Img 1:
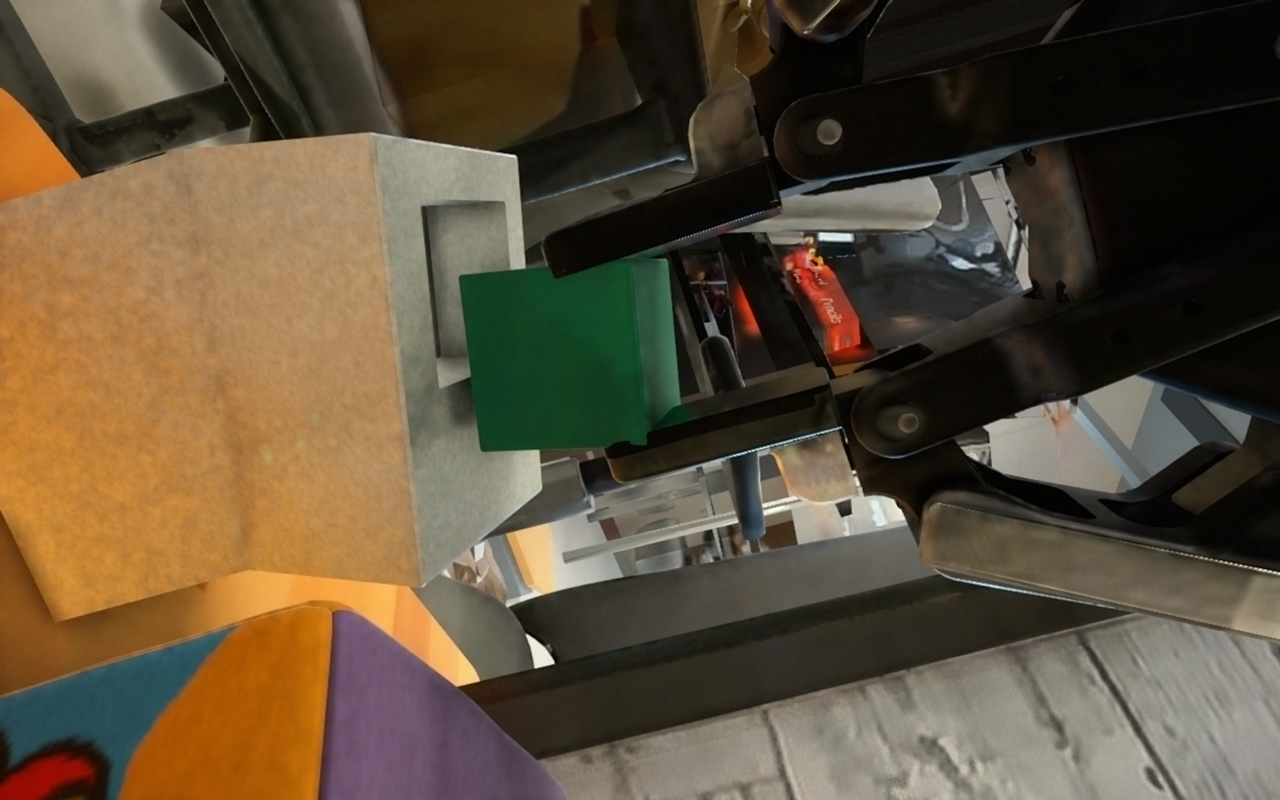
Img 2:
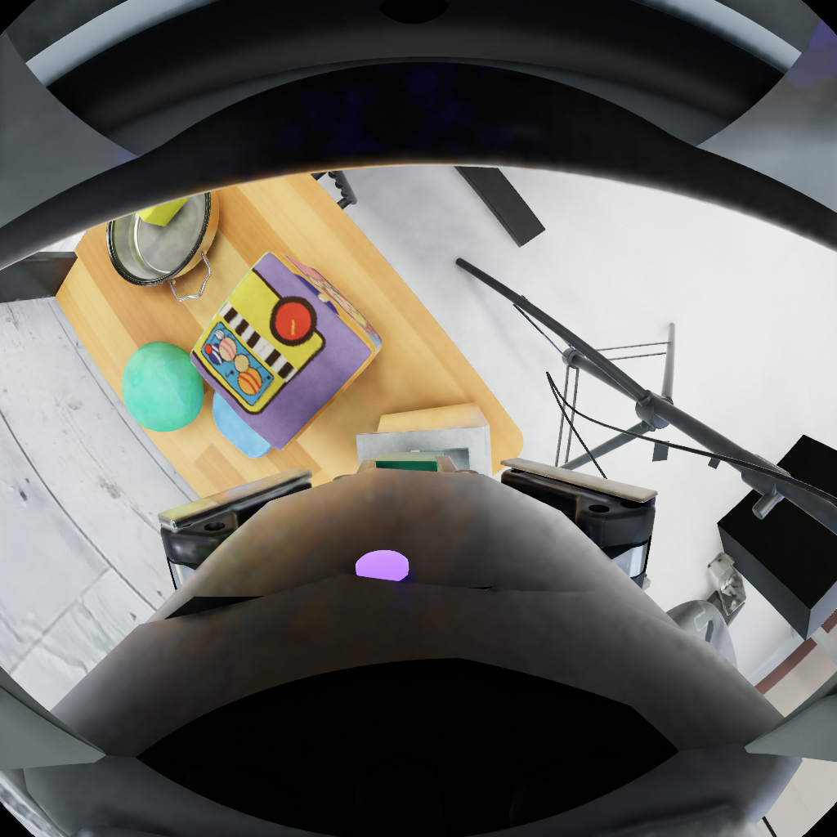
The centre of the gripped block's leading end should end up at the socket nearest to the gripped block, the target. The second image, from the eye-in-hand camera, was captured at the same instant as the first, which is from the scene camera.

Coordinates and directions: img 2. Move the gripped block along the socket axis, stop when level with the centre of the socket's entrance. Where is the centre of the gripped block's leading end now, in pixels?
(418, 477)
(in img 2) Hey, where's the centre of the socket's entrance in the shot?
(441, 477)
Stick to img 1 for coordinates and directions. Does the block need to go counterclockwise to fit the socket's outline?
Yes
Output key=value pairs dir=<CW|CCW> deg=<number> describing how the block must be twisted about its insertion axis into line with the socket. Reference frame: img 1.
dir=CCW deg=3
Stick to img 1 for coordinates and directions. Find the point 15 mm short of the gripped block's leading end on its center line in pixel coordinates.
(581, 349)
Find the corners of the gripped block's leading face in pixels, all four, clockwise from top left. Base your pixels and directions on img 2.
(387, 451), (444, 451), (444, 506), (389, 505)
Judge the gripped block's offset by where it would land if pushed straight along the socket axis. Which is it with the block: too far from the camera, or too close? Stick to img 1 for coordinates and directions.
Too far from the camera, 1.2 mm.
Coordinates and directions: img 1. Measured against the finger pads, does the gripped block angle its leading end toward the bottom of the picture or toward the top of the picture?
Up
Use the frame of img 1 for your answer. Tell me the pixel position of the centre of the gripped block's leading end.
(503, 355)
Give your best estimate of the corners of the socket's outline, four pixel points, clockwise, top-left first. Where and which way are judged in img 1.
(419, 198), (505, 201), (517, 357), (439, 389)
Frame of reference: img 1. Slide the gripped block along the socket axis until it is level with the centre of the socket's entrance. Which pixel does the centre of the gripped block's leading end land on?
(480, 355)
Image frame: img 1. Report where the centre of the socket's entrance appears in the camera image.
(474, 287)
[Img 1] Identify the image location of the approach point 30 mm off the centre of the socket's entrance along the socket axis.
(632, 284)
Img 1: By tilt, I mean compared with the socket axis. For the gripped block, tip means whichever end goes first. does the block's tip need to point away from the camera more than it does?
yes
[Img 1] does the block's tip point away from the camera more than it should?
no
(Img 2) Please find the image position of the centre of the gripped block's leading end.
(416, 479)
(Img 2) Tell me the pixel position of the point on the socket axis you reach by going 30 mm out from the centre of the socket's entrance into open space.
(428, 488)
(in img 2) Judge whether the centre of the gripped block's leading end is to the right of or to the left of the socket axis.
Left
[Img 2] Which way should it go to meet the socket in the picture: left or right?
Right
